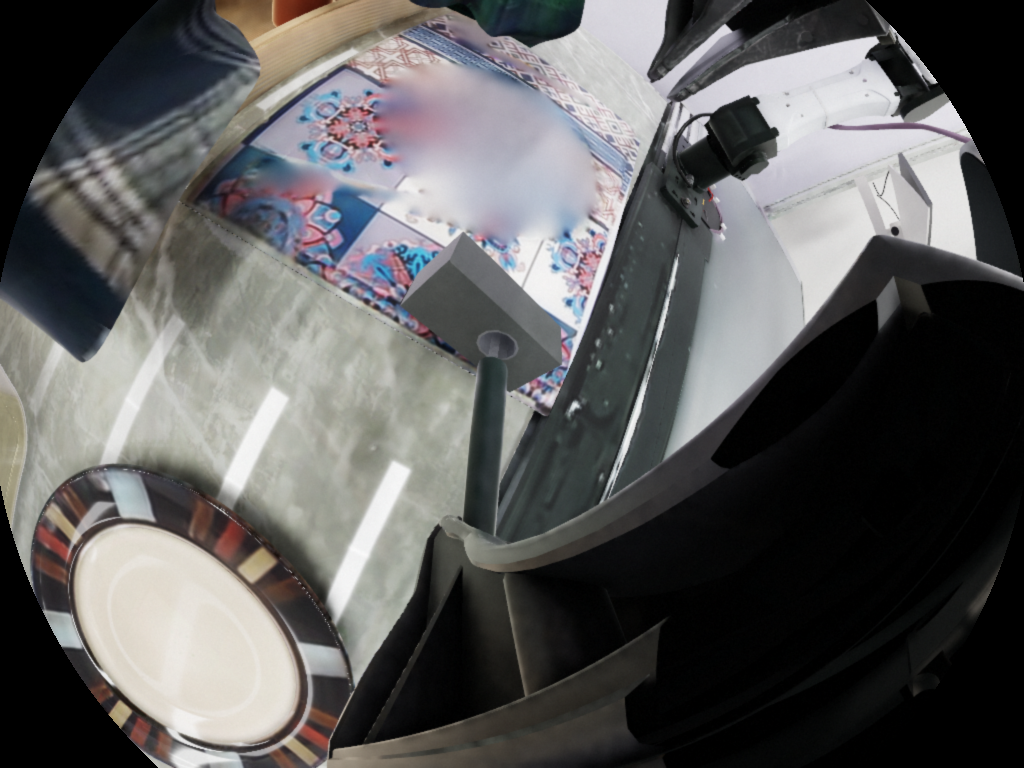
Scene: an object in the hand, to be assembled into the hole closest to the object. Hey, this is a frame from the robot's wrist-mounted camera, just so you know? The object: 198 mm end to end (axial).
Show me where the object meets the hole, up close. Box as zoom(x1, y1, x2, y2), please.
zoom(420, 290, 600, 470)
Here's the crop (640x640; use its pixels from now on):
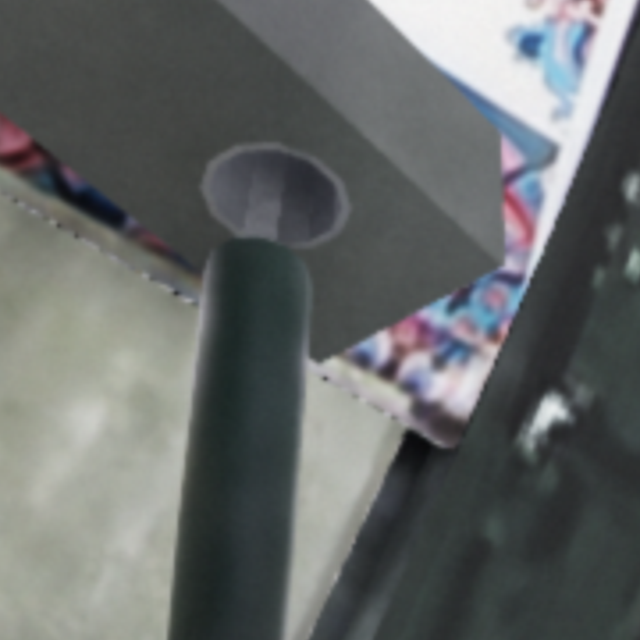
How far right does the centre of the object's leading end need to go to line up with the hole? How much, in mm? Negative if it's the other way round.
0.6
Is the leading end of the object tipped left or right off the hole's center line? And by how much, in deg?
2° left
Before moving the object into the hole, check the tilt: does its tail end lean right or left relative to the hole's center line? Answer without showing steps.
Right
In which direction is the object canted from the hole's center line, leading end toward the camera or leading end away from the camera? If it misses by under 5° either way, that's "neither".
Away
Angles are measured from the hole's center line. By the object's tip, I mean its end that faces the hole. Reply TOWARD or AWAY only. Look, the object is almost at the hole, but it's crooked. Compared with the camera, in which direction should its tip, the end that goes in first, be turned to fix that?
TOWARD
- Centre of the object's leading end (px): (260, 260)
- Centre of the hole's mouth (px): (275, 197)
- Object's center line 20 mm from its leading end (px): (250, 369)
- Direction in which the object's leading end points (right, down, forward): [0.02, -0.65, 0.76]
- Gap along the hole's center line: 12.2 mm
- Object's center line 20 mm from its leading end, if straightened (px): (240, 384)
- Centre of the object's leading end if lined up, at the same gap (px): (265, 263)
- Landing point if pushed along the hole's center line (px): (271, 194)
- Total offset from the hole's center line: 0.8 mm
